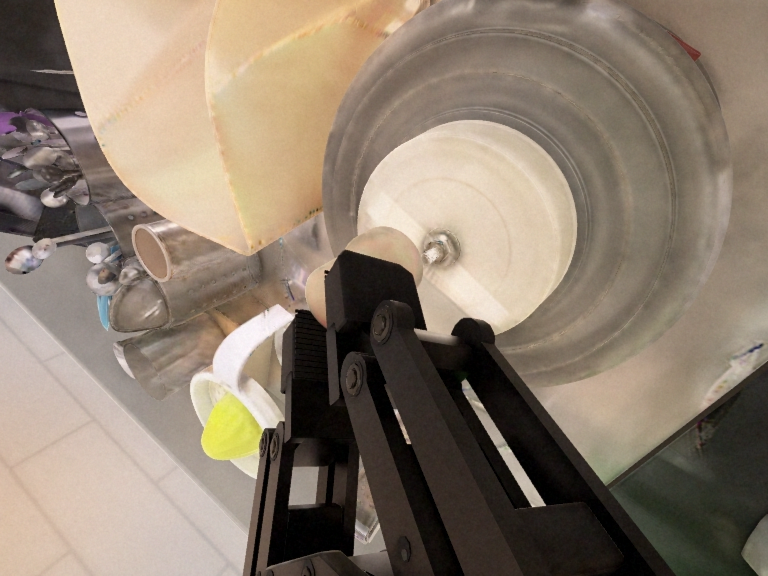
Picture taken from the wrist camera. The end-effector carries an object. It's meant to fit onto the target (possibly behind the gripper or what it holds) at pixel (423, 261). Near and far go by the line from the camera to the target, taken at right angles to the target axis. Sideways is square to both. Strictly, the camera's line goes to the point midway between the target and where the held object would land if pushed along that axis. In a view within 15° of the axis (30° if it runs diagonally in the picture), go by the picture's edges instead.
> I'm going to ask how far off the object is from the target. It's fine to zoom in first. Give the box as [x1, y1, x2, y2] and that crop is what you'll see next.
[320, 180, 470, 330]
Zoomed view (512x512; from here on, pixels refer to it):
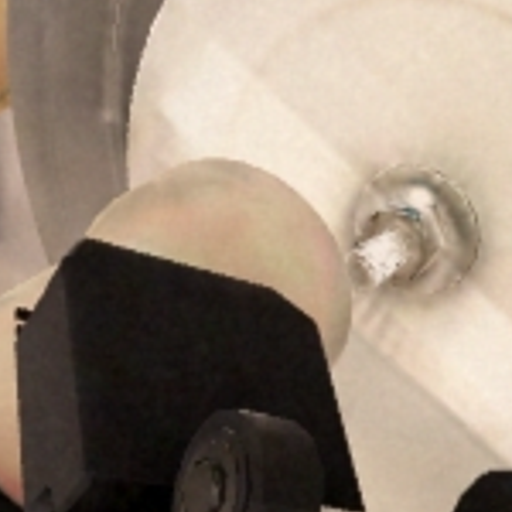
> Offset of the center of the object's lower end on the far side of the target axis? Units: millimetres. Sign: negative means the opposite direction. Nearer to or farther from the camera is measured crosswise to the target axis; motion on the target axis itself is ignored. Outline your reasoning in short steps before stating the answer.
Leading end at (235, 283), target at (353, 277)
Gap along the axis ≈ 29.2 mm
Pushed straight on, it lands at (384, 186)
Its miss has a component of 77.2 px to the near side
Scale that way ≈ 8.29 px/mm
Offset = 77.2 / 8.29 = 9.3 mm
So: -9.3
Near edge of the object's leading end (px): (325, 216)
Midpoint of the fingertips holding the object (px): (69, 362)
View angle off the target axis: 34 degrees
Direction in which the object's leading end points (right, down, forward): [0.50, -0.41, 0.76]
